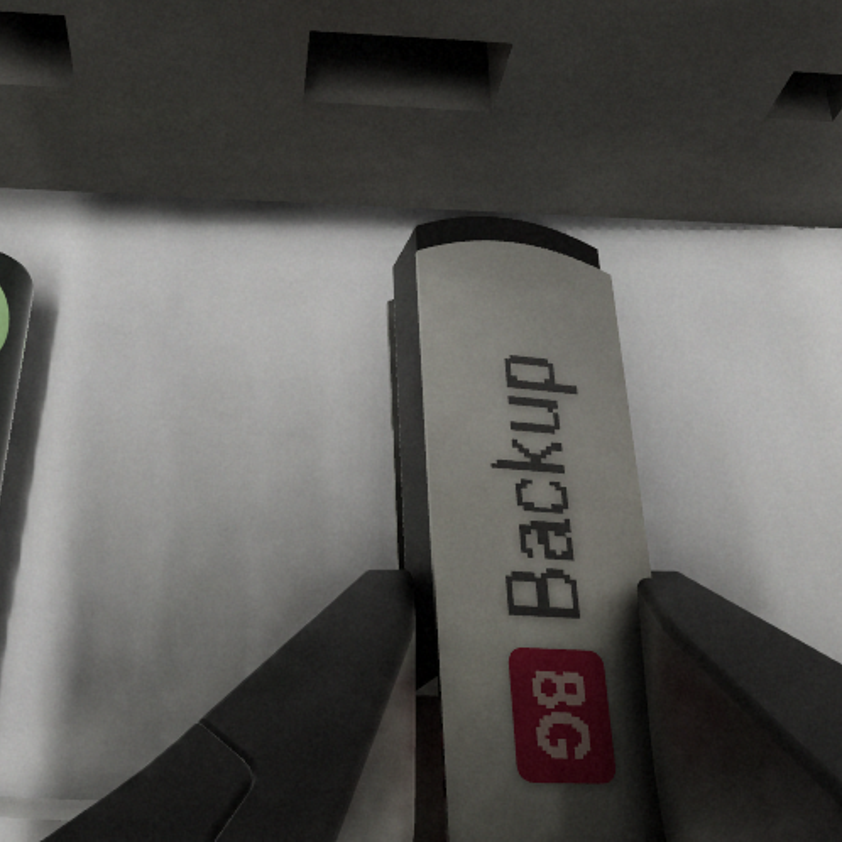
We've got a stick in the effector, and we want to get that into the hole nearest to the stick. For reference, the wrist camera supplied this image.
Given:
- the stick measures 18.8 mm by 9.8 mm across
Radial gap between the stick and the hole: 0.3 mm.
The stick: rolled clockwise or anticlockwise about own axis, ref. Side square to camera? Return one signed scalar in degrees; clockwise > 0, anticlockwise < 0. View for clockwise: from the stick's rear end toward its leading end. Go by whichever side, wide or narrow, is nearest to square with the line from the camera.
23.7
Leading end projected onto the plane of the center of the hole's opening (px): (482, 100)
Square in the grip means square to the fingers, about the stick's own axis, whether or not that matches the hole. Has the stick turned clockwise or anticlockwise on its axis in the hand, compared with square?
Clockwise
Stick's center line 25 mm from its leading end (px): (514, 484)
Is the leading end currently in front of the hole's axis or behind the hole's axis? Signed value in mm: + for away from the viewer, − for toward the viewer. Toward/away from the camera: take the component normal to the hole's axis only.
5
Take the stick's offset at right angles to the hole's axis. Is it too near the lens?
No
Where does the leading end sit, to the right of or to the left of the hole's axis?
Right
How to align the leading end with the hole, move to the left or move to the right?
Left
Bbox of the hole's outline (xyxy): [302, 30, 513, 111]
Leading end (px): (492, 239)
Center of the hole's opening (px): (405, 72)
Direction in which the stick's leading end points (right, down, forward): [-0.03, -0.89, 0.46]
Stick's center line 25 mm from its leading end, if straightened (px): (510, 484)
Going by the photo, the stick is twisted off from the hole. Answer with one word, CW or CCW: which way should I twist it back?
CCW
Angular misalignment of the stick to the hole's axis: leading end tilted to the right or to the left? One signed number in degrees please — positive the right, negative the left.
-0.8
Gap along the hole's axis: 16 mm
